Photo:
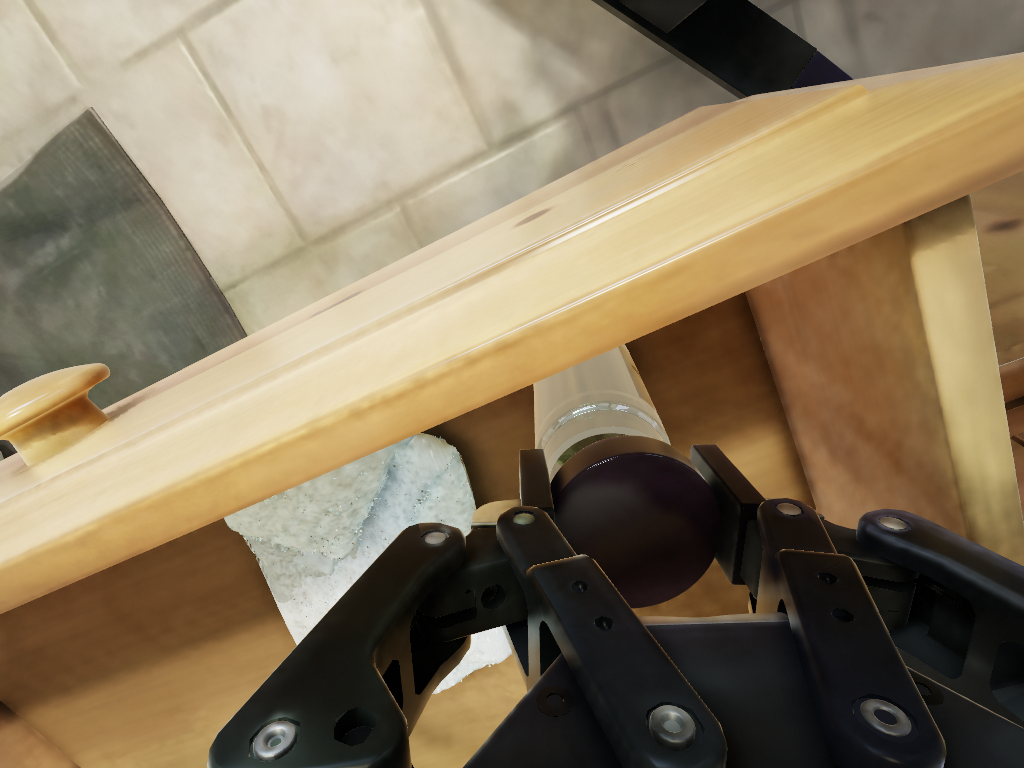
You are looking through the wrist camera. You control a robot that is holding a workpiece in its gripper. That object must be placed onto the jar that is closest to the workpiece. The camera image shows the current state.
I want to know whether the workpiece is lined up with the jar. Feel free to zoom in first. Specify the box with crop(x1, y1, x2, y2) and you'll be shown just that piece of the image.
crop(450, 350, 740, 640)
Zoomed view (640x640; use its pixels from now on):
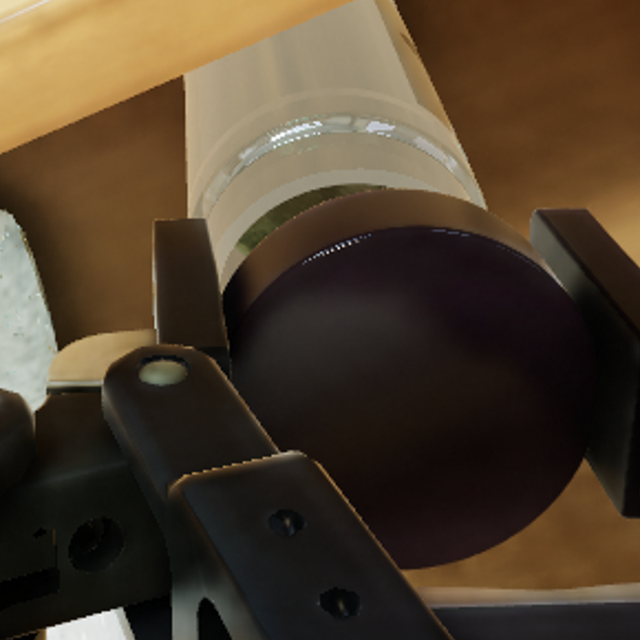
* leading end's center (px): (386, 356)
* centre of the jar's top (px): (349, 300)
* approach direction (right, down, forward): [0.04, -0.40, 0.92]
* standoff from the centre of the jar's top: 10.6 mm
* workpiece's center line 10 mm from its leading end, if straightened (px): (399, 408)
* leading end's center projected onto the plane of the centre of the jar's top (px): (374, 306)
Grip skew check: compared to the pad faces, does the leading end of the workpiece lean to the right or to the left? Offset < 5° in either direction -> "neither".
neither
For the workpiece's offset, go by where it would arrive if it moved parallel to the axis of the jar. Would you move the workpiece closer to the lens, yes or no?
Yes
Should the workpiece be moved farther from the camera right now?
No
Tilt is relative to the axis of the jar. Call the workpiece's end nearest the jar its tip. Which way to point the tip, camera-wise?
Toward the camera.
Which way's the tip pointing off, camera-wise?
Away from the camera.
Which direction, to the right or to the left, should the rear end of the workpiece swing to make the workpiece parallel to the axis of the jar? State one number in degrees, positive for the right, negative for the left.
-4
